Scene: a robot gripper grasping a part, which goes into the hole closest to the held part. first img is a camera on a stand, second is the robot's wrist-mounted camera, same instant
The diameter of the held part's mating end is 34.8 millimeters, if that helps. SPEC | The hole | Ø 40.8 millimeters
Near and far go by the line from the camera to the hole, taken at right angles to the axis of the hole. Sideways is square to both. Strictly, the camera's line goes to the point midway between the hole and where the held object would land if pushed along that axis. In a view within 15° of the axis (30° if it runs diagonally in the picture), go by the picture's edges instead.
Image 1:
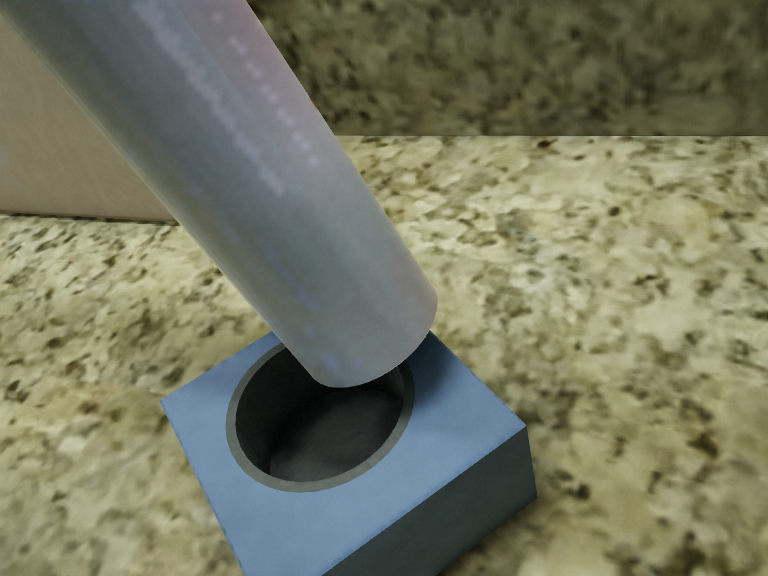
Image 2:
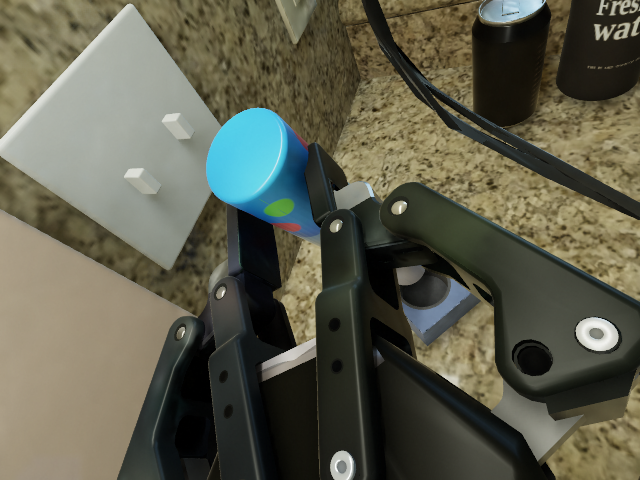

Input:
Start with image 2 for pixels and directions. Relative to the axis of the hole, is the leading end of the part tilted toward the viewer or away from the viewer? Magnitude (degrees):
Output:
Away, 17 degrees

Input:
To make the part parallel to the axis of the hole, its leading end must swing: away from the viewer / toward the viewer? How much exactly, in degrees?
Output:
Toward, 17 degrees

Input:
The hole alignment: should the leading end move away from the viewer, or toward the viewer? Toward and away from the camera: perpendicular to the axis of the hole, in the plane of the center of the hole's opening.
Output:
Toward

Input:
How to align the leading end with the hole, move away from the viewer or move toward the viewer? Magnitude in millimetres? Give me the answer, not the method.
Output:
Toward, 16.4 mm

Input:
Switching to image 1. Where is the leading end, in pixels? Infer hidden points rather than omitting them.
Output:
(373, 332)

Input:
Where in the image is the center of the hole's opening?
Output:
(318, 401)

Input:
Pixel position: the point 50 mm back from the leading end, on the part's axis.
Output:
(241, 158)

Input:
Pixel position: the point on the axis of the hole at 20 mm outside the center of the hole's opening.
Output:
(291, 348)

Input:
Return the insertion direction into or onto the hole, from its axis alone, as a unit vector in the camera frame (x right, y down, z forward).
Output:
[0.23, 0.68, 0.70]

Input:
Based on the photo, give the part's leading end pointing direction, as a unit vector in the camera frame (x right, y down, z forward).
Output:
[0.50, 0.70, 0.50]

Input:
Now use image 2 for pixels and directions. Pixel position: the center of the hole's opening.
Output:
(422, 284)

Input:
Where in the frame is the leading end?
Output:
(405, 265)

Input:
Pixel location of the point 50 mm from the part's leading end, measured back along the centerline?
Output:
(388, 254)

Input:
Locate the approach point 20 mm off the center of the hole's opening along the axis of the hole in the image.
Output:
(419, 273)

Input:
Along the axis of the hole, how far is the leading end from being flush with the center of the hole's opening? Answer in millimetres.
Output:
9.6 mm

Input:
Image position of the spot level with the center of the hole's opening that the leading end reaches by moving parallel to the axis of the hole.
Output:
(407, 270)

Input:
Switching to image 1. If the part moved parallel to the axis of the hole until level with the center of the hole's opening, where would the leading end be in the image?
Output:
(383, 358)

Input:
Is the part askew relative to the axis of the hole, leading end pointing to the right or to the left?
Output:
Right

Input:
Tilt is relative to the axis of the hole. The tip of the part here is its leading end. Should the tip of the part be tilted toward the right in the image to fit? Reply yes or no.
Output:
no
